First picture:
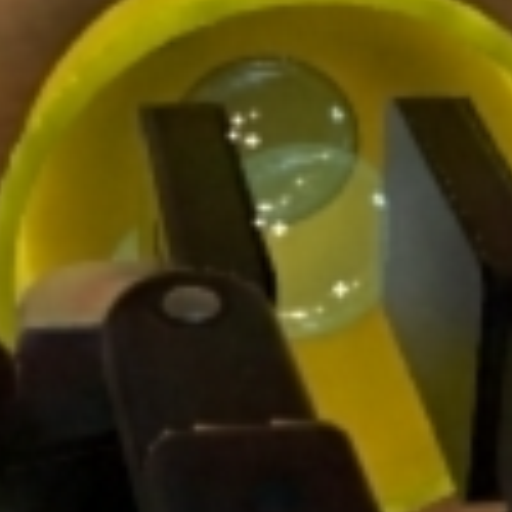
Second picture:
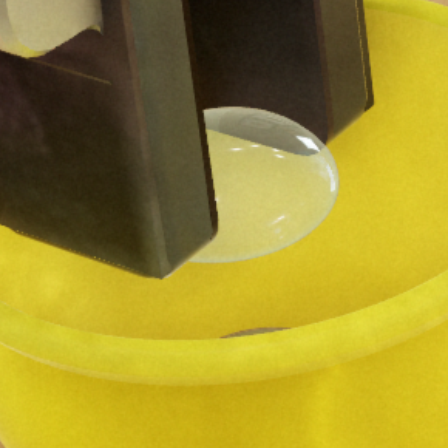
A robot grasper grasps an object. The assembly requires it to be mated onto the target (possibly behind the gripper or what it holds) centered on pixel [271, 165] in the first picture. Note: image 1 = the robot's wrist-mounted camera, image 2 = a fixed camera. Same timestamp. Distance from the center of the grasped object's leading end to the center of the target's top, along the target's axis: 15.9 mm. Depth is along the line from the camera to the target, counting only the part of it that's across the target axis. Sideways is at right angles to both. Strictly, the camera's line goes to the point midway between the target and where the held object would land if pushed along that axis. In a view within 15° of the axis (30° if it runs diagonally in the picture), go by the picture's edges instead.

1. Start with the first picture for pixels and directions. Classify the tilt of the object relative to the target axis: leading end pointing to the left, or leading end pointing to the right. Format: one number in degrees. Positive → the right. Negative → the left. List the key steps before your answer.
Leading end at (294, 230)
10 mm back along its center line: (312, 281)
If it were straight, that would be at (309, 276)
The difference has a component of 1.5 px to the right
At about 10.93 px/mm, that's 1.5 / 10.93 = 0.1 mm
Its rear end leans asin(0.1 / 10) = 1° that way, so its leading end points to the left
Final answer: -1

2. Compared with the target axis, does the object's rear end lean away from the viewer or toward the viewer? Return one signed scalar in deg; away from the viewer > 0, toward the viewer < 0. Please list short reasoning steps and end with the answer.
If it were straight, the object would be seen about 27° from end-on
It's seen about 30° from end-on
Its rear end leans 30 - 27 = 3° away from the viewer, so its leading end points toward the viewer
Final answer: 3

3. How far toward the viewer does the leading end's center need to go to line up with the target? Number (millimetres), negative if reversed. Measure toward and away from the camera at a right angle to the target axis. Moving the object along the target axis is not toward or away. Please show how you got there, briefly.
The first picture: leading end at (294, 230), target at (271, 165)
The second picture: leading end at (226, 212), target at (251, 357)
Let g be the gap along the axis, d the offset away from the first picture's camera, and s the offset to the right in the first picture
s ≈ 0.2 mm
In the first picture it looks 6.5 mm out along the axis: 0.42 g + 0.91 d = 6.5
In the second picture it looks 13.2 mm out along the axis: 0.82 g - 0.24 d + 0.52 s = 13.2
Solving: g = 15.9 mm, d = -0.2 mm
Final answer: -0.2
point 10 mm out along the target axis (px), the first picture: (284, 205)
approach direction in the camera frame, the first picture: [0.02, -0.38, 0.92]
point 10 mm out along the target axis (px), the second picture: (236, 267)
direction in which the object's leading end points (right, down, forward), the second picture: [0.09, 0.81, 0.58]
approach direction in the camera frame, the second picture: [0.15, 0.81, 0.57]
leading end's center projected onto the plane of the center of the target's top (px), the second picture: (250, 356)
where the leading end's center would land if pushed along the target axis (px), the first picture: (272, 164)

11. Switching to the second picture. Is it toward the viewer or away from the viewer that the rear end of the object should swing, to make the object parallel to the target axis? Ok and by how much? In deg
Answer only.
away, 1°
